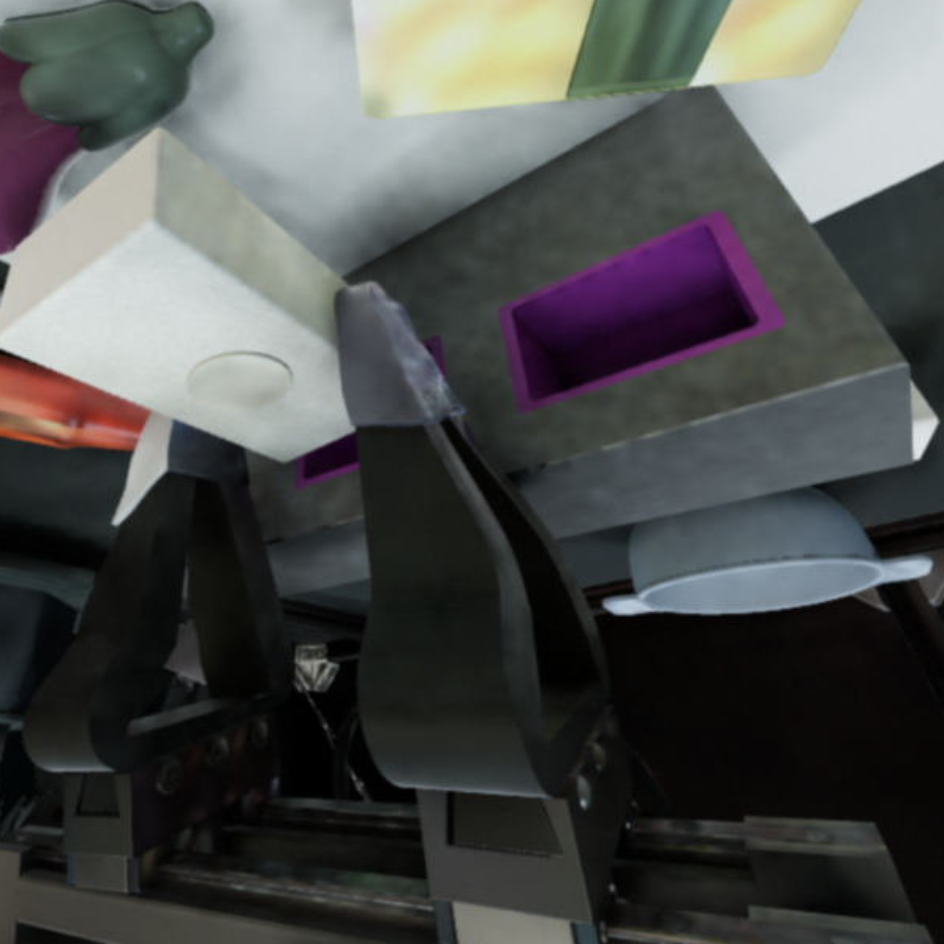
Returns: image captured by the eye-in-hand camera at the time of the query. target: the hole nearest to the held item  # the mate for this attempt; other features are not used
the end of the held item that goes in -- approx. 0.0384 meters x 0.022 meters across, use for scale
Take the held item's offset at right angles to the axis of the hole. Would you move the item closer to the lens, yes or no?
No

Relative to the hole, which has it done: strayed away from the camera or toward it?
toward

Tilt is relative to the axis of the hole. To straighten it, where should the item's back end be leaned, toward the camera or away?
It should be leaned away from the camera.

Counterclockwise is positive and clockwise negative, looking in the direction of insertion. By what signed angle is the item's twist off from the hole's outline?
+6°

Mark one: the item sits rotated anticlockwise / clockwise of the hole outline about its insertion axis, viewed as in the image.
anticlockwise

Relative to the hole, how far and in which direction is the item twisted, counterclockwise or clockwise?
It's twisted 6° counterclockwise.

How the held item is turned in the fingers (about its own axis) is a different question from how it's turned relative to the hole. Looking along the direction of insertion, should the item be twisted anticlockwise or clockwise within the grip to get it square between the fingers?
clockwise
